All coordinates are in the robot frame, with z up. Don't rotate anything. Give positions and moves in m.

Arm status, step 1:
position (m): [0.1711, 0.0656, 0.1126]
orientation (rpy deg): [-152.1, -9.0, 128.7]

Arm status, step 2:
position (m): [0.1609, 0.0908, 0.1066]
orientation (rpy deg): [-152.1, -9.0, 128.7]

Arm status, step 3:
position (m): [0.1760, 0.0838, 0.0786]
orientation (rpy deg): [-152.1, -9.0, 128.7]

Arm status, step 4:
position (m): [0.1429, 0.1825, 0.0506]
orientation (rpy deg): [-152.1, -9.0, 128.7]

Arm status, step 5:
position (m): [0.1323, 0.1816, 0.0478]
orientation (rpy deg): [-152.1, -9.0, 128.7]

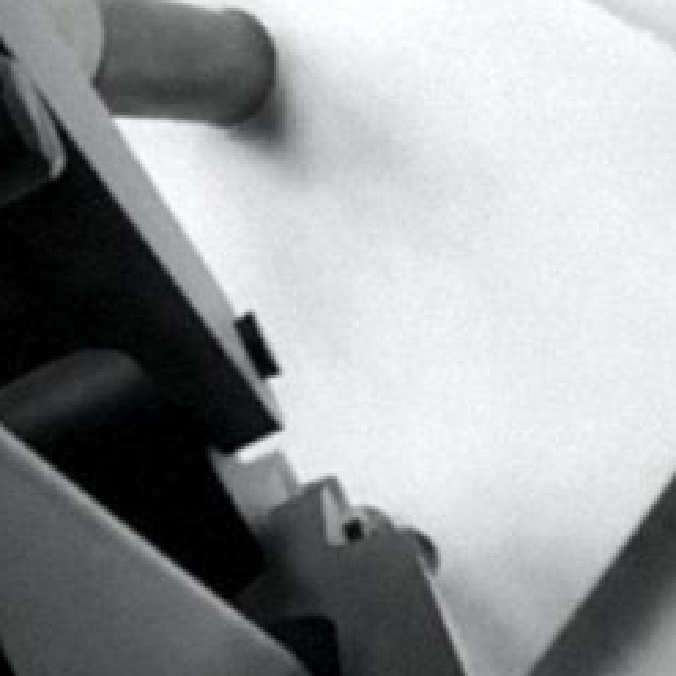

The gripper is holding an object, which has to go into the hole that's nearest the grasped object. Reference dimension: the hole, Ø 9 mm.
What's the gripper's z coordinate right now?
0.0478 m
